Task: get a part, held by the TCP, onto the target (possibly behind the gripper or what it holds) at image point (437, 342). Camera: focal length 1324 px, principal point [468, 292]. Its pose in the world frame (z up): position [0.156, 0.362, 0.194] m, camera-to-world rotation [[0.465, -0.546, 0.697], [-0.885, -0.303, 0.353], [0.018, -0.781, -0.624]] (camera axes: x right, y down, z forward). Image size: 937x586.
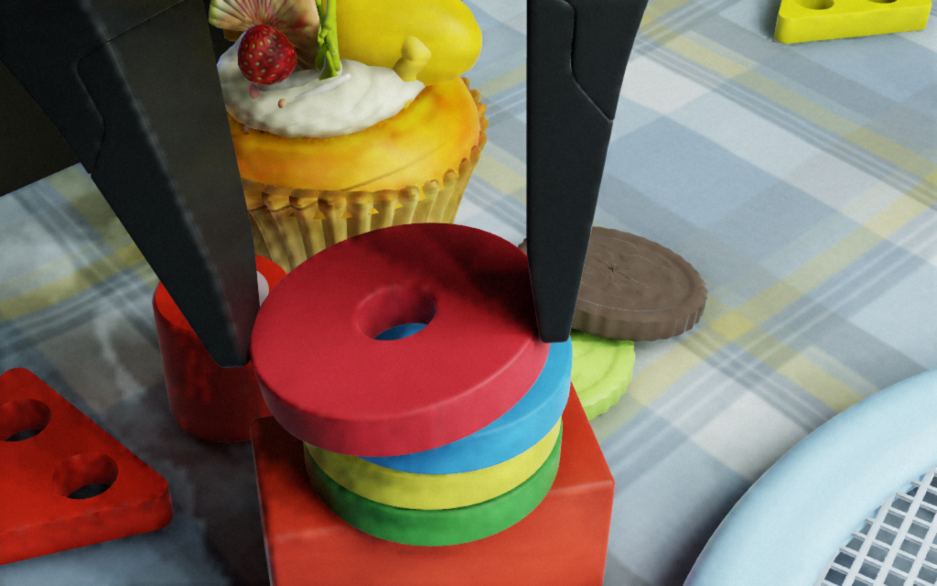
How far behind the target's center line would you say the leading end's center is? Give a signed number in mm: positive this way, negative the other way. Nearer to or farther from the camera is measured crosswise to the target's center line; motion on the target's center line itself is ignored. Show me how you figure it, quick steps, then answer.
Leading end at [405, 351], target at [437, 342]
Gap along the axis ≈ 9.5 mm
Pushed straight on, it lands at [406, 398]
Its miss has a component of 55.4 px toward the viewer
Scale that way ≈ 4.25 px/mm
Offset = 55.4 / 4.25 = 13.0 mm
Answer: -13.0
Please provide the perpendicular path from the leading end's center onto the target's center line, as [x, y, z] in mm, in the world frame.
[13.8, 2.2, 0.0]
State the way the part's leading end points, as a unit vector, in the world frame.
[0.09, -0.16, -0.98]
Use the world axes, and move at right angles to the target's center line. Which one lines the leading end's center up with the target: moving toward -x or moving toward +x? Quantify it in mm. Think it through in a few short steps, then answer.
Move to the right ≈ 4.9 mm, along [0.49, -0.87, 0.00]
Move away from the viewer ≈ 13.0 mm, along [0.87, 0.49, 0.00]
x: 4.9 × 0.49 + 13.0 × 0.87 = 13.7 mm
Answer: 13.7 mm +x
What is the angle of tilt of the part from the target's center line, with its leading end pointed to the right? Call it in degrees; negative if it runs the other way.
11
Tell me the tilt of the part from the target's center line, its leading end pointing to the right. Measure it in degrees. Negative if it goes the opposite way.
11
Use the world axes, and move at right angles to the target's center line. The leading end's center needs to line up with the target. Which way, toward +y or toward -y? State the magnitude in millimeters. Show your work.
Move to the right ≈ 4.9 mm, along [0.49, -0.87, 0.00]
Move away from the viewer ≈ 13.0 mm, along [0.87, 0.49, 0.00]
y: 4.9 × -0.87 + 13.0 × 0.49 = 2.1 mm
Answer: 2.1 mm +y
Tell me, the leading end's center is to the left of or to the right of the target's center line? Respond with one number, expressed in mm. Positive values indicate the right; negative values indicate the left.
-4.9
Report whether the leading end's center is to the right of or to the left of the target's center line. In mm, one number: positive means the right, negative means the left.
-4.9
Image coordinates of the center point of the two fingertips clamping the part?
[408, 341]
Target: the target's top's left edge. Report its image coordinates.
[299, 343]
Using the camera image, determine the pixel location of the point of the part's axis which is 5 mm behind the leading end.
[399, 326]
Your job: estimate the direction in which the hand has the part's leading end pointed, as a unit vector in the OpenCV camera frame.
[0.17, 0.77, 0.62]
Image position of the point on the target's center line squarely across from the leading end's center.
[437, 296]
